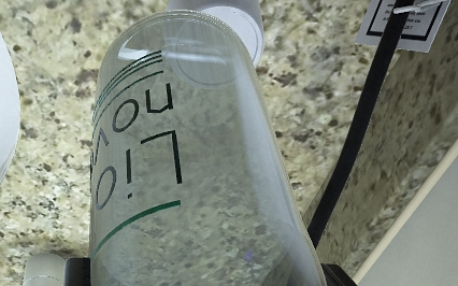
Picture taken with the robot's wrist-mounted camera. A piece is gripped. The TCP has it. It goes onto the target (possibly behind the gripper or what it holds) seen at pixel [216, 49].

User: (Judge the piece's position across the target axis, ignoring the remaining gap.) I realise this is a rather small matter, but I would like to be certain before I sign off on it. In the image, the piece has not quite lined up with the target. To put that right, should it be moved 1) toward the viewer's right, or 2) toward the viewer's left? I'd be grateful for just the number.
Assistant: 1
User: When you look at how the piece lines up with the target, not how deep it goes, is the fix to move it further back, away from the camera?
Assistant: No
